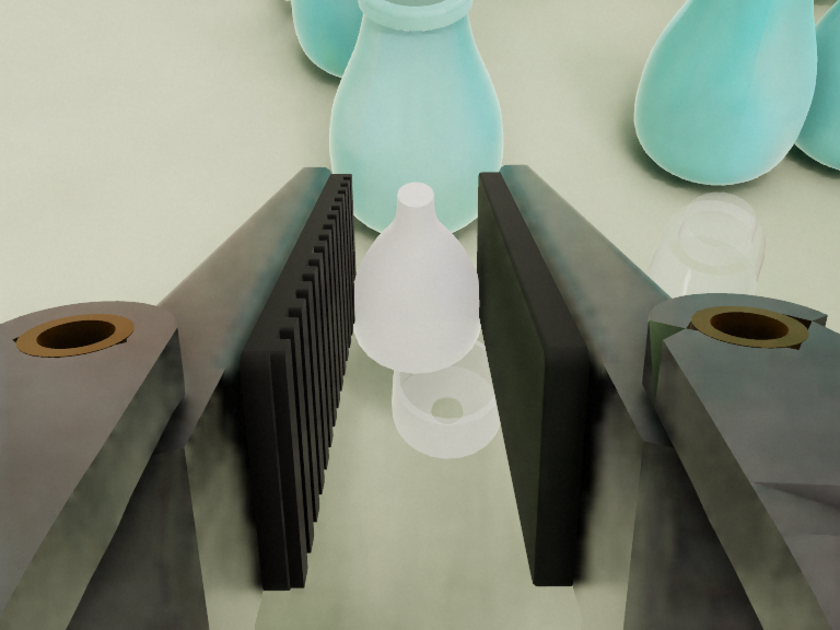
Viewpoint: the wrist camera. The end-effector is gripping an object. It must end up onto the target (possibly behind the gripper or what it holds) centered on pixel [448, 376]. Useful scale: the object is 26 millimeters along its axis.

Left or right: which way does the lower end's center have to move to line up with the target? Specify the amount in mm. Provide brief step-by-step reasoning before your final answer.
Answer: Lower end at (416,320), target at (448,376)
Gap along the axis ≈ 18.1 mm
Pushed straight on, it lands at (417,387)
Its miss has a component of 31.2 px left
Scale that way ≈ 5.85 px/mm
Offset = 31.2 / 5.85 = 5.3 mm
=> right, 5.3 mm

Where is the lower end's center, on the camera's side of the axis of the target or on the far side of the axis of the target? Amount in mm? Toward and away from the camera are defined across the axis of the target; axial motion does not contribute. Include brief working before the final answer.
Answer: Lower end at (416,320), target at (448,376)
Gap along the axis ≈ 18.1 mm
Pushed straight on, it lands at (417,387)
Its miss has a component of 11.9 px towards the camera
Scale that way ≈ 4.85 px/mm
Offset = 11.9 / 4.85 = 2.5 mm
=> camera's side, 2.5 mm
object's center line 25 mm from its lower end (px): (416,200)
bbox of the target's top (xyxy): [393, 332, 504, 424]
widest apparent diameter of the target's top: 112 px
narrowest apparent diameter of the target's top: 92 px
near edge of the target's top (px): (448,424)
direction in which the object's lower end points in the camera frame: [0.00, 0.62, 0.78]
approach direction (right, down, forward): [0.00, 0.63, 0.78]
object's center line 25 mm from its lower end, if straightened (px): (416,198)
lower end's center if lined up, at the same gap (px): (451,309)
